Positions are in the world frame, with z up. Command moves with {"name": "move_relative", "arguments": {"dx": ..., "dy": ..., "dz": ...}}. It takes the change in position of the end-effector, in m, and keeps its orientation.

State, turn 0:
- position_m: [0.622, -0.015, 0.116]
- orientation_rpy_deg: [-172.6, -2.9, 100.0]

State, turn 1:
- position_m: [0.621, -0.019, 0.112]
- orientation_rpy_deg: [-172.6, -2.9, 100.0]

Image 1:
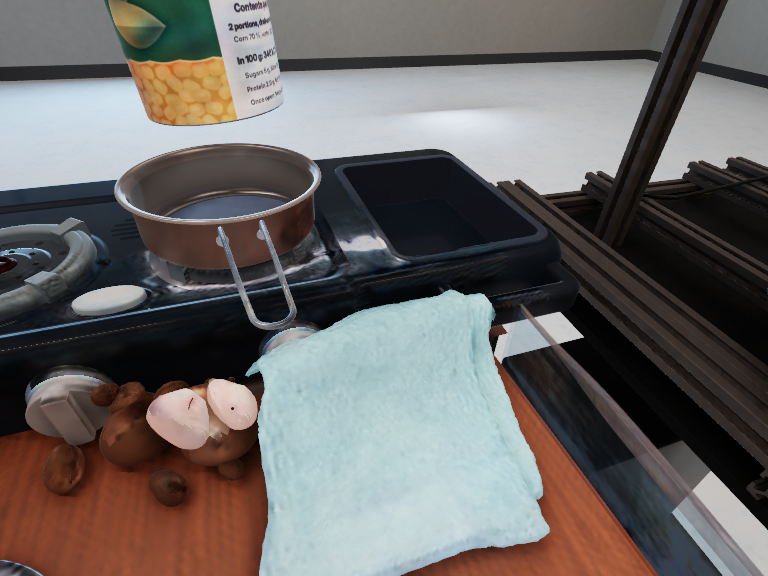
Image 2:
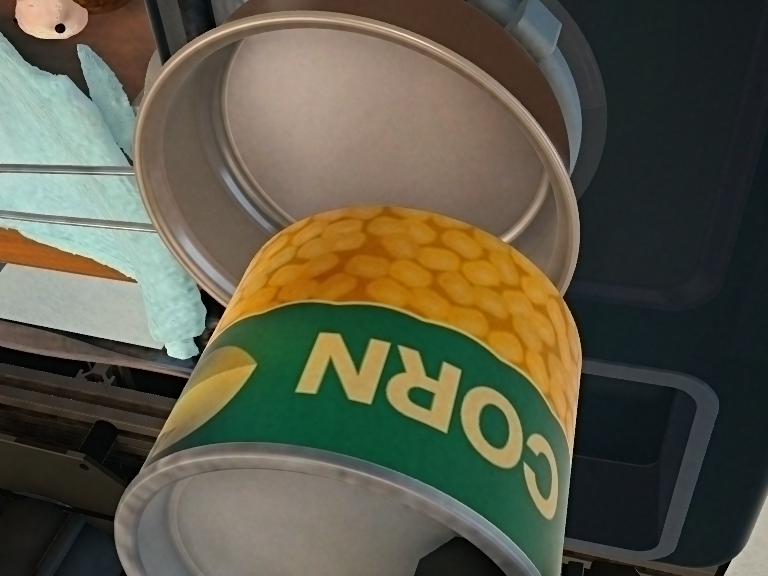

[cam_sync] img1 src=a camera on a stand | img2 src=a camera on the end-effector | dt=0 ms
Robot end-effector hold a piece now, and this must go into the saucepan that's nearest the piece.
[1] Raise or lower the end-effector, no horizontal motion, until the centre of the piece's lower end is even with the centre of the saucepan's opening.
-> {"name": "move_relative", "arguments": {"dx": 0.000, "dy": 0.000, "dz": -0.028}}
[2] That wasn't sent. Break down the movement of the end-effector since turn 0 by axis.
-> [-0.001, -0.004, -0.004]
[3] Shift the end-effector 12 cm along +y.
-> {"name": "move_relative", "arguments": {"dx": 0.000, "dy": 0.120, "dz": 0.000}}
